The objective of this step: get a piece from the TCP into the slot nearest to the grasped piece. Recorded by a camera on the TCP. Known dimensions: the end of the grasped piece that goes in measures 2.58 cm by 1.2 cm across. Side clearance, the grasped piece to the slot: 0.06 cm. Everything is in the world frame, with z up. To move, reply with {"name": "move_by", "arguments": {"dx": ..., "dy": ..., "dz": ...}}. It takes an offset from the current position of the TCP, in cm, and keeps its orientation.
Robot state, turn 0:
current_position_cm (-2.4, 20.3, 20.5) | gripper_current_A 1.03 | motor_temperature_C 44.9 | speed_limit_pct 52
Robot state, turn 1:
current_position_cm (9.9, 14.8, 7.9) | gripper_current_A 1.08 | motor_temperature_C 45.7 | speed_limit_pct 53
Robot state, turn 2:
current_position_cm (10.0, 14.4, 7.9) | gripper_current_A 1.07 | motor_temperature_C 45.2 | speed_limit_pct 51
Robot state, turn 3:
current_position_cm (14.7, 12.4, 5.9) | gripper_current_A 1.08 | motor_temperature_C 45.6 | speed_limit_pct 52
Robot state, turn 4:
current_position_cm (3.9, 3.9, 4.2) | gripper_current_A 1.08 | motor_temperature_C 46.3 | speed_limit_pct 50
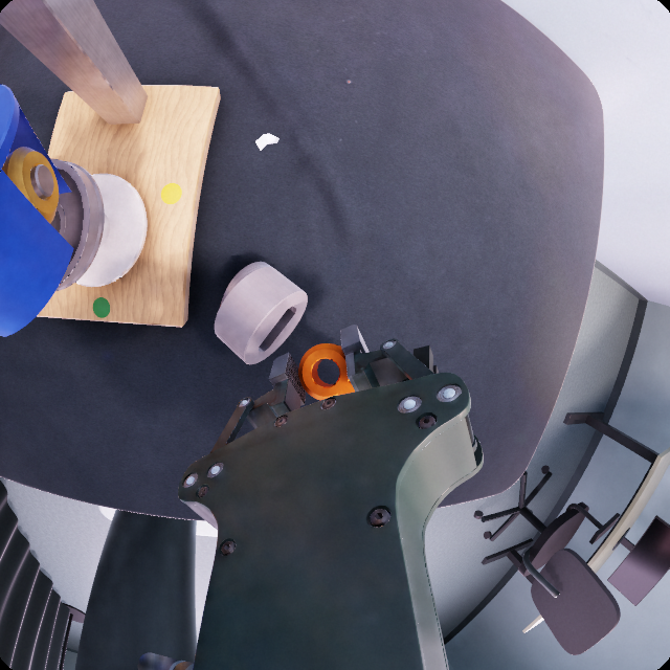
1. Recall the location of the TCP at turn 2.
(10.0, 14.4, 7.9)

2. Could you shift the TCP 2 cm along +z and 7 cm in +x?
{"name": "move_by", "arguments": {"dx": 7.0, "dy": 0.0, "dz": 2.0}}
